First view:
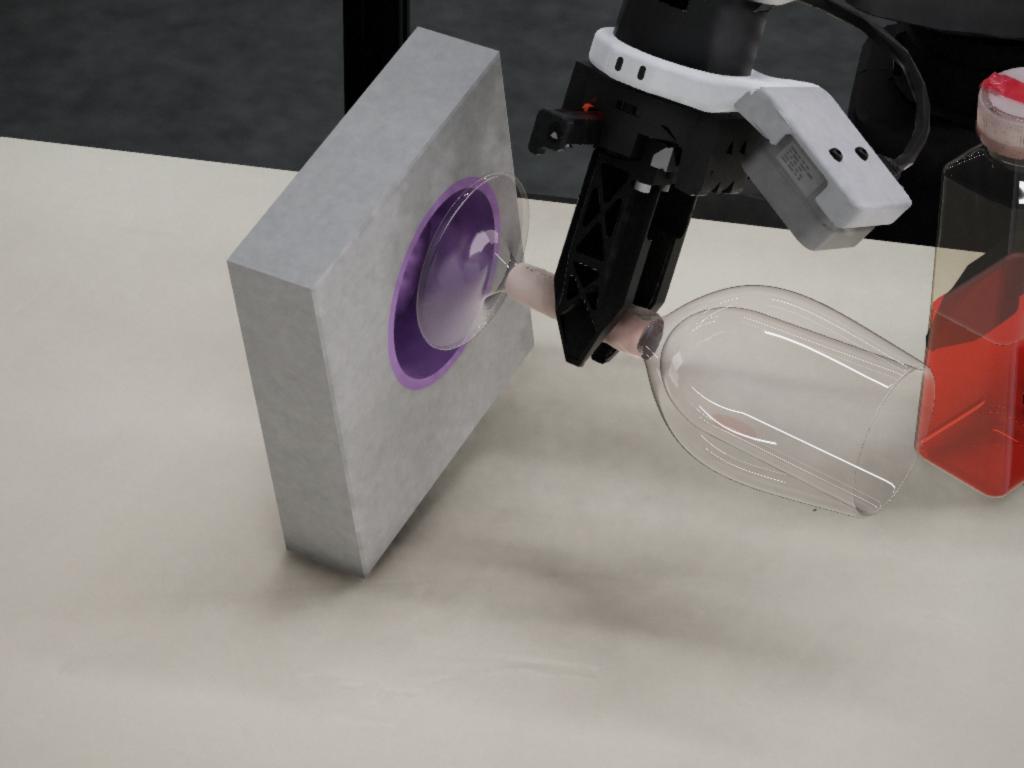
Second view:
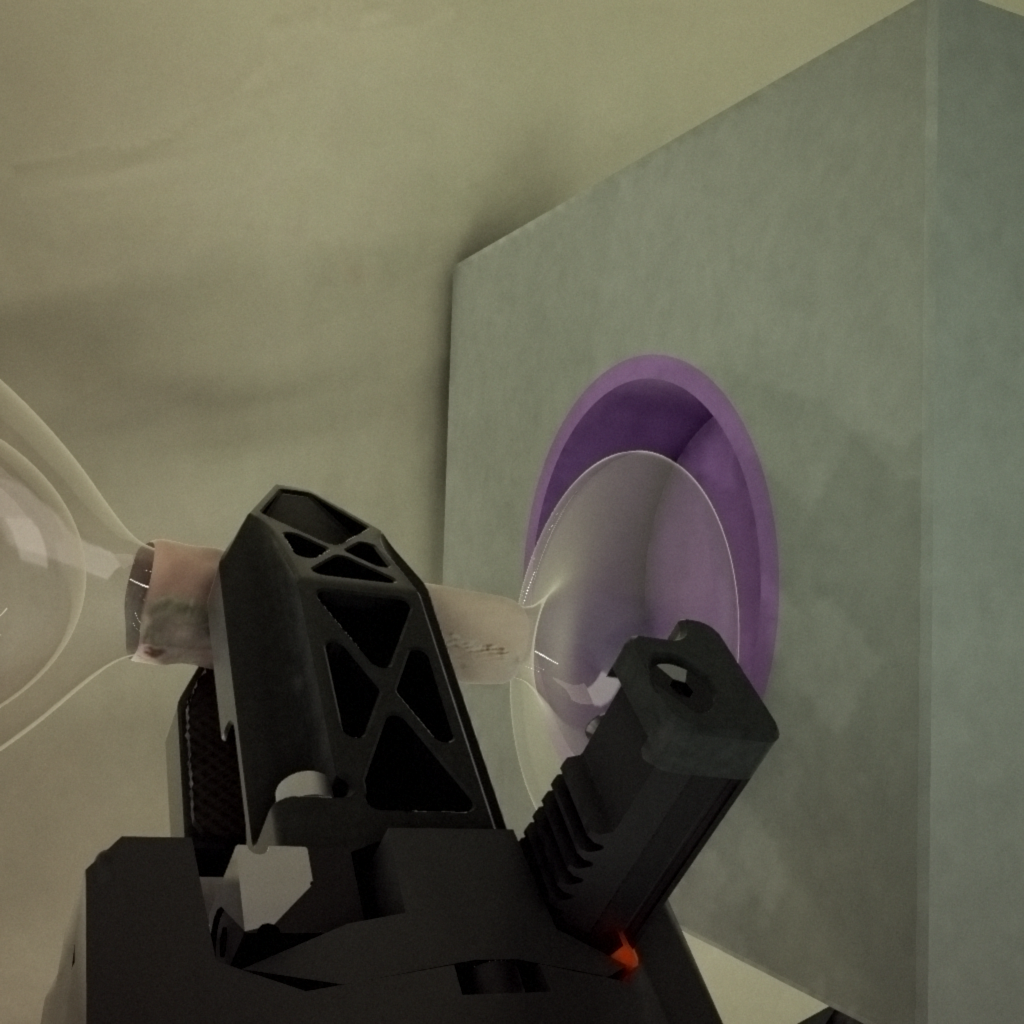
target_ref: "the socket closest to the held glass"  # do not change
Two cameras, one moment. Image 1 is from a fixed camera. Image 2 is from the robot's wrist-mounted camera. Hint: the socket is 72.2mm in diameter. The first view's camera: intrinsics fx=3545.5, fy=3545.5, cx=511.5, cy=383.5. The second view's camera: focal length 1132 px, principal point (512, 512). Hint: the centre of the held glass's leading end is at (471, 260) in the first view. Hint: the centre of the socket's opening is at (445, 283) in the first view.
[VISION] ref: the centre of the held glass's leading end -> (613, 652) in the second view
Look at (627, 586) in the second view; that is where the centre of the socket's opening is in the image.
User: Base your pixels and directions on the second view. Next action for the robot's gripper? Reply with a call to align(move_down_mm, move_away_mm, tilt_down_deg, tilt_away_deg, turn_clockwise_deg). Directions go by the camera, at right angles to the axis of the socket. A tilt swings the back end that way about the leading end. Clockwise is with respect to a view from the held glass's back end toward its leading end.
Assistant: align(-11.4, 3.2, 5, 0, 0)
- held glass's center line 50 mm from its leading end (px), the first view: (585, 309)
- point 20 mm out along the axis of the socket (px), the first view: (493, 299)
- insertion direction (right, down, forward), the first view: [-0.87, -0.30, 0.39]
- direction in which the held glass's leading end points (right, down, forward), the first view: [-0.82, -0.37, 0.44]
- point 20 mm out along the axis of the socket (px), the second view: (525, 583)
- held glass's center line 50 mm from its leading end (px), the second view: (329, 621)
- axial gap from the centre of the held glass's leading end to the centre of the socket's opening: 4.8 mm
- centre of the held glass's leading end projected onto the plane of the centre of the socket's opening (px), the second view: (637, 652)
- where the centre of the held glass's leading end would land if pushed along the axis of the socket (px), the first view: (459, 256)
